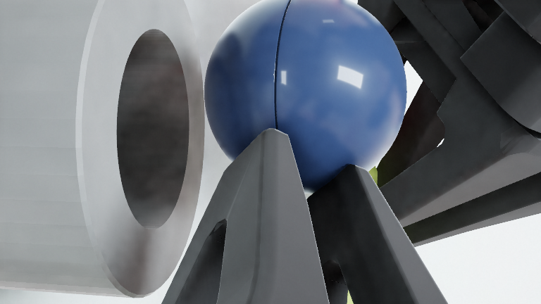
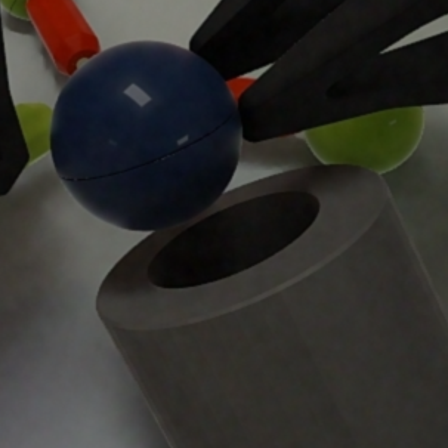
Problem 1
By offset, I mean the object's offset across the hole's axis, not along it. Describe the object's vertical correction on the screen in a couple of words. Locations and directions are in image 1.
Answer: Move it down
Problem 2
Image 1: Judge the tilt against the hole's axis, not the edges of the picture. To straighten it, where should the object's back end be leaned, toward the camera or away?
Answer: It should be leaned away from the camera.
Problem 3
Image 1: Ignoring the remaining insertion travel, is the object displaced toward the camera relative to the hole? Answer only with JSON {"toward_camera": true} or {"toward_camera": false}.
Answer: {"toward_camera": false}
